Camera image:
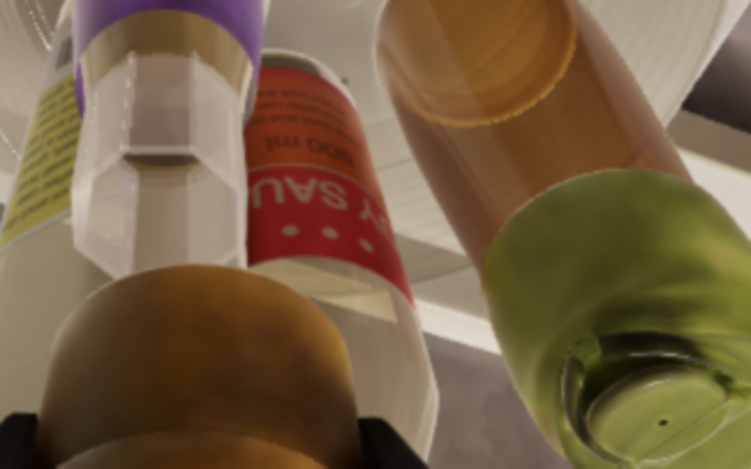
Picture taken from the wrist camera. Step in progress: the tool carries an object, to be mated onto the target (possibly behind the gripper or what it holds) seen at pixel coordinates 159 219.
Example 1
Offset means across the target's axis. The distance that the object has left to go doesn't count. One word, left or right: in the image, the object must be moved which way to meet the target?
left

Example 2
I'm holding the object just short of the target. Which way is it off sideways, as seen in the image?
Right.

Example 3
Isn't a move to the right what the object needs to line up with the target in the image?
No

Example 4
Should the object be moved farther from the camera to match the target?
Yes

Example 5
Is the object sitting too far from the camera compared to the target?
No

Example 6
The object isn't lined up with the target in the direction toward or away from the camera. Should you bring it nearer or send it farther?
Farther

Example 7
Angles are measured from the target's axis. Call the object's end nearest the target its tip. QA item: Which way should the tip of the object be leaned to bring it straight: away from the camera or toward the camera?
The tip should be leaned 5° away from the camera.
